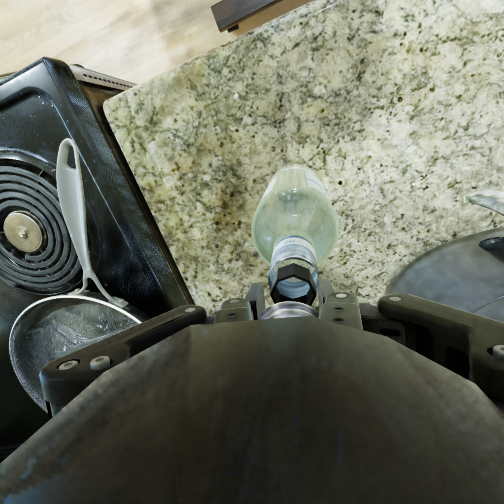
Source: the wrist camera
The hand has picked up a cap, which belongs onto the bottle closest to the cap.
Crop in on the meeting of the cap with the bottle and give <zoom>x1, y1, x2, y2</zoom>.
<zoom>230, 240, 370, 380</zoom>
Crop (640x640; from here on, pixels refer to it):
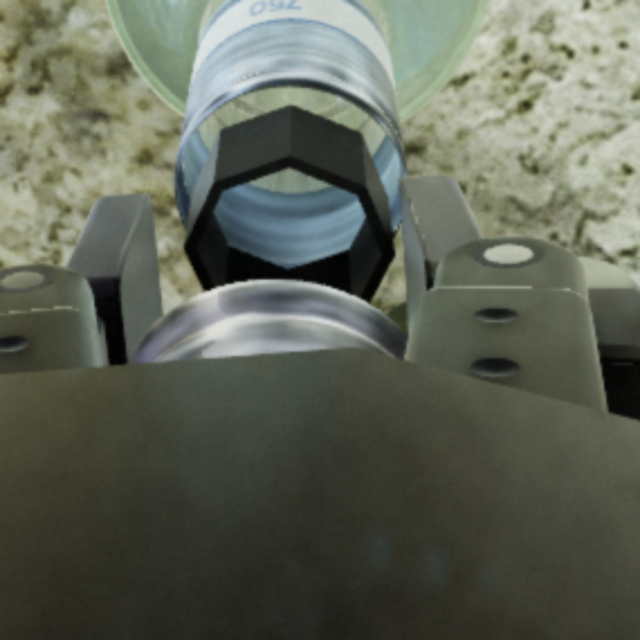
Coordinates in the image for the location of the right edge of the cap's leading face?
(434, 404)
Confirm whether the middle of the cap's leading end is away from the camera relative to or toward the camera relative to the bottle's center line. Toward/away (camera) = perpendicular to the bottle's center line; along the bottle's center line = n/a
Toward
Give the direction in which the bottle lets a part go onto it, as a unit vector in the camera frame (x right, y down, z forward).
[0.13, -0.36, 0.92]
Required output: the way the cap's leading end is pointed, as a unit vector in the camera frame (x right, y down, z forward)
[0.09, -0.48, 0.87]
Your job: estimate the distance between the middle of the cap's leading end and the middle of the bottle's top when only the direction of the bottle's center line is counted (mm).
32.1
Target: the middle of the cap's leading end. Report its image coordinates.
(276, 399)
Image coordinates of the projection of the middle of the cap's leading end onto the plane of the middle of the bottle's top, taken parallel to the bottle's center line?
(281, 237)
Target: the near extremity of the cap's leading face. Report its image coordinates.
(279, 274)
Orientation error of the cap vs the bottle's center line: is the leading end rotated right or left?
Left
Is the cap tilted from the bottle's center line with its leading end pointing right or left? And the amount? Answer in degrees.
2 deg left
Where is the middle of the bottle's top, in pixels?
(288, 251)
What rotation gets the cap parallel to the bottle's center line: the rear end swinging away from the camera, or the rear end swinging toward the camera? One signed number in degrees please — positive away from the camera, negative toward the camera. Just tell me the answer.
-8
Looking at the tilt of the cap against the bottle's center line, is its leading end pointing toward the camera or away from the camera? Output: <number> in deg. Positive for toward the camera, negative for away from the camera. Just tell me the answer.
8
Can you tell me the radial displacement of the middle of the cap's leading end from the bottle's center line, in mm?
1.9
